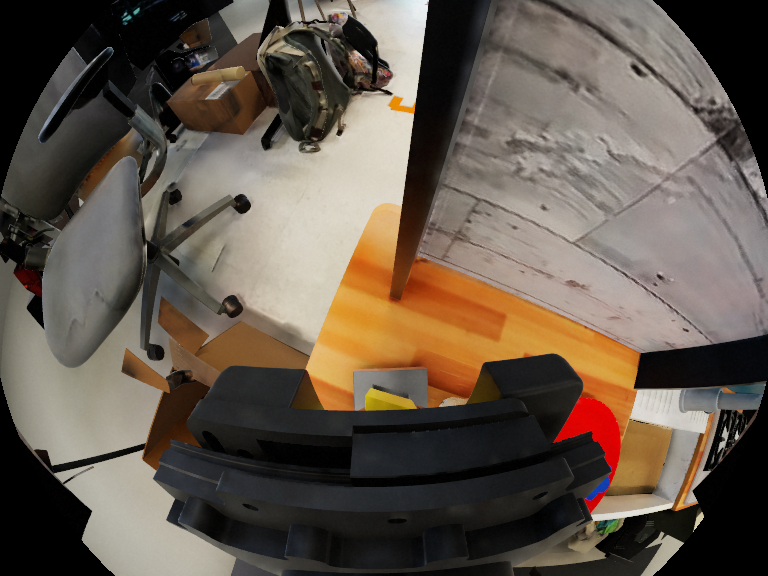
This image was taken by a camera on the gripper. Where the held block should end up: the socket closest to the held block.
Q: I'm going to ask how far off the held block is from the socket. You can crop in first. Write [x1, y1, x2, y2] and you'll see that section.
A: [340, 330, 470, 460]
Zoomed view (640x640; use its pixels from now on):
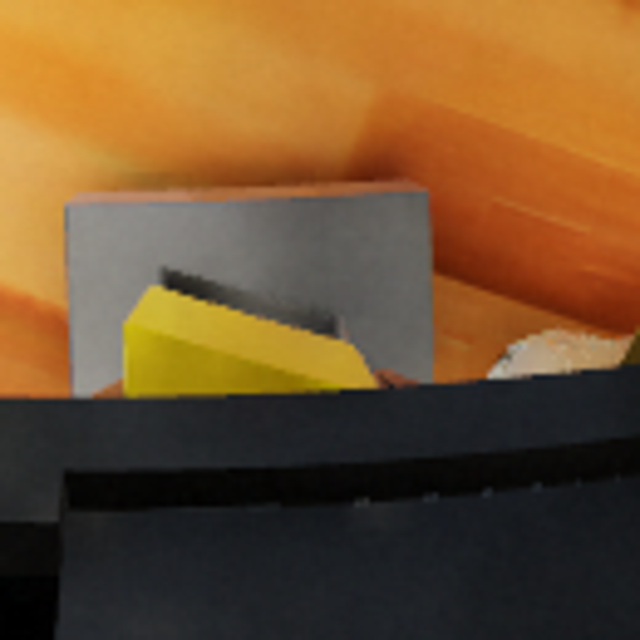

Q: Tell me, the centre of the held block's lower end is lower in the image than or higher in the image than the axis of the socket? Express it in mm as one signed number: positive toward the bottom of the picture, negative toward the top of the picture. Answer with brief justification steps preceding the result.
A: Leading end at [256, 455], socket at [256, 413]
Gap along the axis ≈ 44.3 mm
Pushed straight in, it lands at [249, 384]
Its miss has a component of 29.8 px toward the top of the picture
Scale that way ≈ 5.7 px/mm
Offset = 29.8 / 5.7 = 5.2 mm
Answer: -5.2

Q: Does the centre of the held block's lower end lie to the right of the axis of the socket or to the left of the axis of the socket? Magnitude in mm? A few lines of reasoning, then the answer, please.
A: Leading end at [256, 455], socket at [256, 413]
Gap along the axis ≈ 44.3 mm
Pushed straight in, it lands at [249, 384]
Its miss has a component of 7.0 px to the left
Scale that way ≈ 6.07 px/mm
Offset = 7.0 / 6.07 = 1.2 mm
Answer: left, 1.2 mm

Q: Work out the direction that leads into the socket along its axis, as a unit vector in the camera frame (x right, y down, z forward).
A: [0.00, 0.22, 0.98]

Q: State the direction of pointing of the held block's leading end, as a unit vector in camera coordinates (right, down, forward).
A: [0.02, 0.27, 0.96]

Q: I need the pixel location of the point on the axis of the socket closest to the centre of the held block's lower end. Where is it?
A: [265, 491]
